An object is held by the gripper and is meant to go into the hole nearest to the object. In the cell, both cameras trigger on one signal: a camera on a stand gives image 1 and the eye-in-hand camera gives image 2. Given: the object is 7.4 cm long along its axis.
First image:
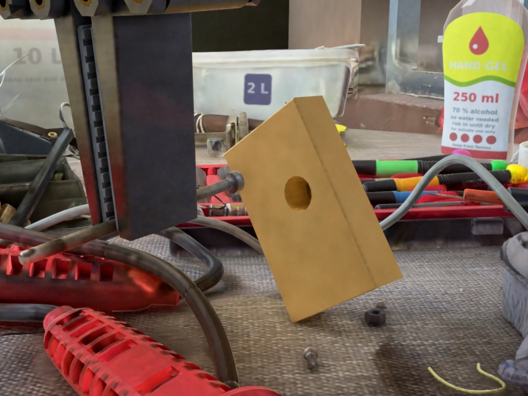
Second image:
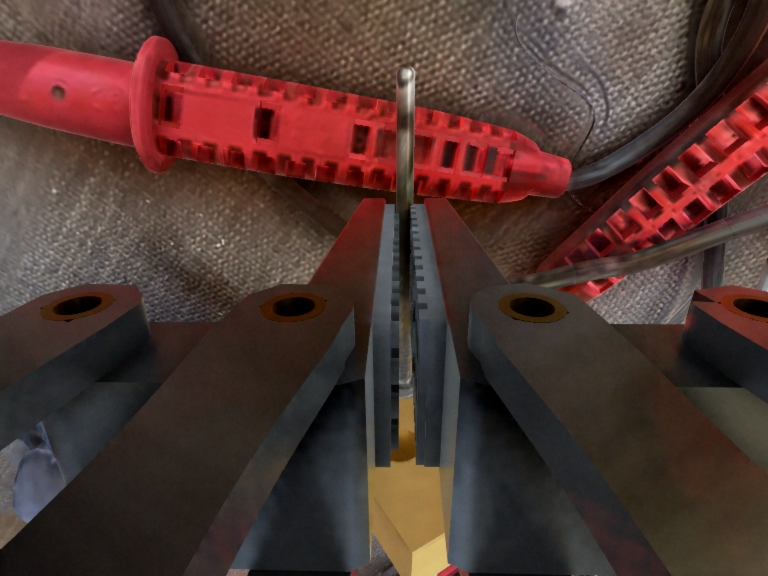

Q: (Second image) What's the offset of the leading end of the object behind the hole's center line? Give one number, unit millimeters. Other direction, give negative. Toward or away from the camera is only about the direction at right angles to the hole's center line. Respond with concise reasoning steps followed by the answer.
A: The second image: leading end at (403, 393), hole at (399, 444)
The first image: leading end at (238, 180), hole at (297, 193)
Let g be the gap along the axis, d the offset away from the second image's camera, and s the offset to the right in the second image
s ≈ 0.5 mm
In the second image it looks 12.1 mm out along the axis: 0.67 g + 0.74 d = 12.1
In the first image it looks -8.1 mm across the axis (down is positive): 0.94 d - 0.34 s = -8.1
Solving: g = 27.4 mm, d = -8.4 mm
Final answer: -8.4
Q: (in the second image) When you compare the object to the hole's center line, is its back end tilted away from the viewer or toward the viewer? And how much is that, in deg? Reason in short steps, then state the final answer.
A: If it were straight, the object would be seen about 48° from end-on
It's seen about 55° from end-on
Its back end leans 55 - 48 = 7° away from the viewer, so its leading end points toward the viewer
Final answer: Away, 7°
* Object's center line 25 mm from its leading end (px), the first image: (176, 202)
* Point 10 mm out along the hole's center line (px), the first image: (277, 198)
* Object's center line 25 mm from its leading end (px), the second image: (404, 301)
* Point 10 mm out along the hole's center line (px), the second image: (400, 419)
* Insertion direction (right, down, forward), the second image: [-0.01, 0.87, 0.49]
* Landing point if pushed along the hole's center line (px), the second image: (400, 468)
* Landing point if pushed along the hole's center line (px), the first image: (297, 169)
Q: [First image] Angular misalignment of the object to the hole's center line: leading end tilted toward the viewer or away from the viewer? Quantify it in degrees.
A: Toward, 1°
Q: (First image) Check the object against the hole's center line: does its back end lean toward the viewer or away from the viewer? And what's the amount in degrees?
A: Away, 1°
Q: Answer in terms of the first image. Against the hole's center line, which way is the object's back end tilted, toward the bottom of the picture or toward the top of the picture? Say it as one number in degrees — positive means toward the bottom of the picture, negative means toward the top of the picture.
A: +7
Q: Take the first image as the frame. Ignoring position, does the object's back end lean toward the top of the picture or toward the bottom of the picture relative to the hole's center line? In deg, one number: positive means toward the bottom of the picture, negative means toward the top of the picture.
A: +7
